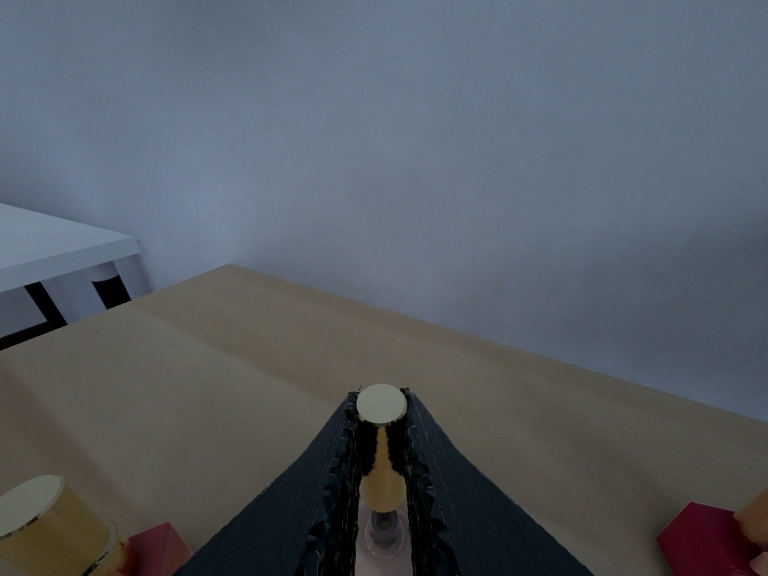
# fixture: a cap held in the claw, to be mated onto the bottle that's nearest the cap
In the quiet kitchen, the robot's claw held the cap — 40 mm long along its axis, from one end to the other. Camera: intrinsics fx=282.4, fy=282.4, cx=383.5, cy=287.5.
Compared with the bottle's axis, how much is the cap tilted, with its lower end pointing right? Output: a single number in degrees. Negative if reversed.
+0.9
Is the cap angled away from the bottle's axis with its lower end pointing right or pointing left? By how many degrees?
right, 0.9°
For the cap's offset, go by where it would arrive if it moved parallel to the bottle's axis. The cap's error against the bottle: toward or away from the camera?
Away
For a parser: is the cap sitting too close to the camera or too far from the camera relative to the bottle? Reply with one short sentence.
It is too far from the camera.
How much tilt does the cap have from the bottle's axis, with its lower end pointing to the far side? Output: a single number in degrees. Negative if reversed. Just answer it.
-0.5
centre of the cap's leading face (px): [383, 484]
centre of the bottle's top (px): [384, 518]
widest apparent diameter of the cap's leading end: 52 px
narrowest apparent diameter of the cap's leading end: 48 px
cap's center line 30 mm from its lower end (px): [381, 425]
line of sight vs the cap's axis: 27.7°
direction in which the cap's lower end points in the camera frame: [0.02, 0.89, 0.46]
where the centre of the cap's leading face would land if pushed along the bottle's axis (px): [384, 512]
